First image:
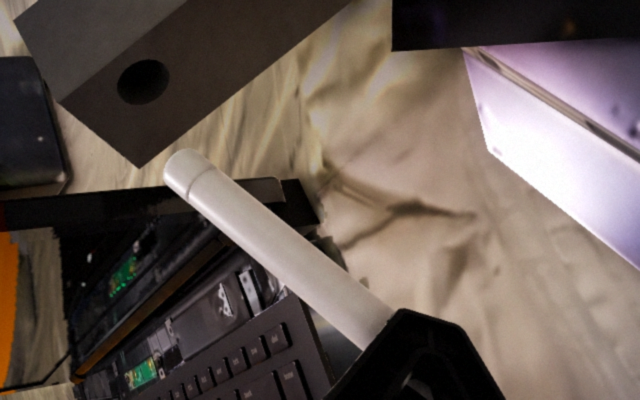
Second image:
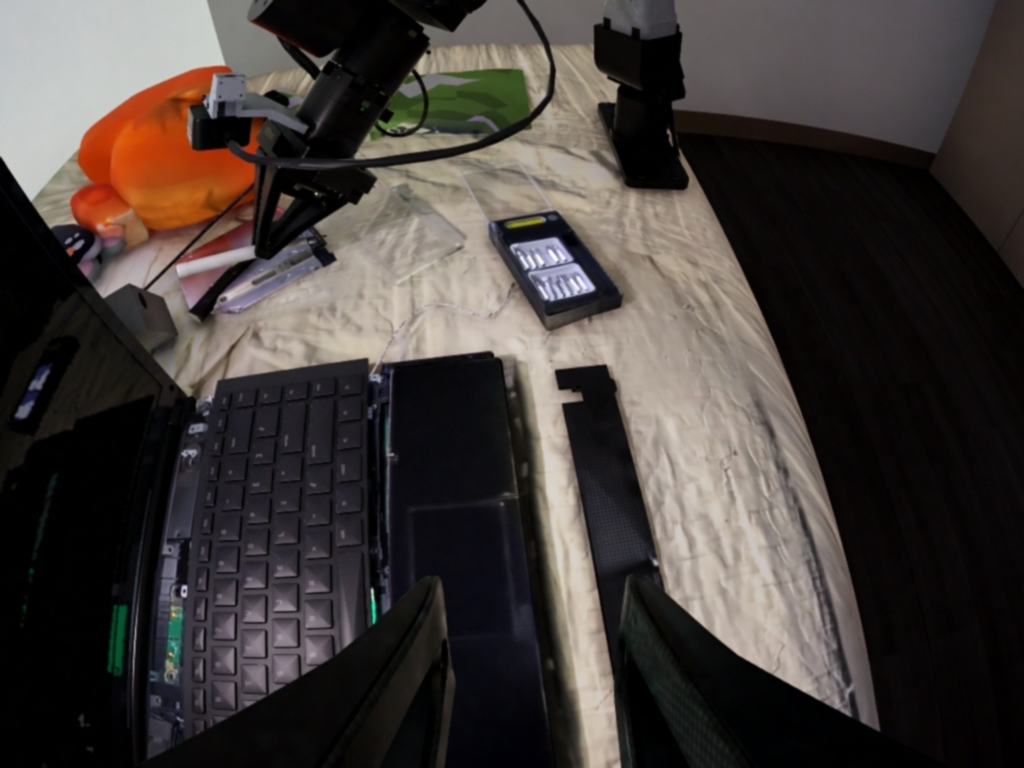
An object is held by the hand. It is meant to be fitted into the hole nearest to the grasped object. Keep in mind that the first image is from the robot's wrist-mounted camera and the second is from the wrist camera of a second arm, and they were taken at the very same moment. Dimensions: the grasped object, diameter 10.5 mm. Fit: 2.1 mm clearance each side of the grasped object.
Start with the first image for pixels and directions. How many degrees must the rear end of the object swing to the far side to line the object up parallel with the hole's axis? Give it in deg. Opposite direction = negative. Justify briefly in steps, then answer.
If it were straight, the object would be seen about 49° from end-on
It's seen about 57° from end-on
Its rear end leans 57 - 49 = 8° to the far side, so its leading end points to the near side
=> -8

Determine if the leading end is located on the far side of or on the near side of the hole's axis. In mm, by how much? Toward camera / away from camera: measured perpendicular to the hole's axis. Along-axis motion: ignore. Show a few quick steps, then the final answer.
The first image: leading end at (177, 164), hole at (143, 82)
The second image: leading end at (177, 271), hole at (142, 300)
Let g be the gap along the axis, d the offset away from the first image's camera, and s the offset to the right in the first image
s ≈ -4.0 mm
In the first image it looks 19.6 mm out along the axis: 0.67 g + 0.74 d + 0.01 s = 19.6
In the second image it looks 34.1 mm out along the axis: 0.97 g - 0.11 d + 0.23 s = 34.1
Solving: g = 35.5 mm, d = -5.6 mm
=> Near side, 5.6 mm

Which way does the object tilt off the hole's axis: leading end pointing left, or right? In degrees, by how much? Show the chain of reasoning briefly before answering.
Leading end at (177, 164)
50 mm back along its center line: (335, 294)
If it were straight, that would be at (280, 326)
The difference has a component of 64.1 px right
At about 4.96 px/mm, that's 64.1 / 4.96 = 12.9 mm
Its rear end leans asin(12.9 / 50) = 15° that way, so its leading end points left
=> Left, 15°

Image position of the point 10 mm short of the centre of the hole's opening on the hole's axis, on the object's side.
(158, 105)

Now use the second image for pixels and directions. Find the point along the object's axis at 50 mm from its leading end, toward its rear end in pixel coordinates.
(237, 256)

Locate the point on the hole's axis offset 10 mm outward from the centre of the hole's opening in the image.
(153, 294)

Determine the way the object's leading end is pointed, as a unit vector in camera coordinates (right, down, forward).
[-0.79, 0.29, -0.54]

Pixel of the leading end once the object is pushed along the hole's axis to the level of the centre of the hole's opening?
(138, 292)

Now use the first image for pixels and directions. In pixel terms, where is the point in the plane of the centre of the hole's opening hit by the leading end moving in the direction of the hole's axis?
(121, 76)
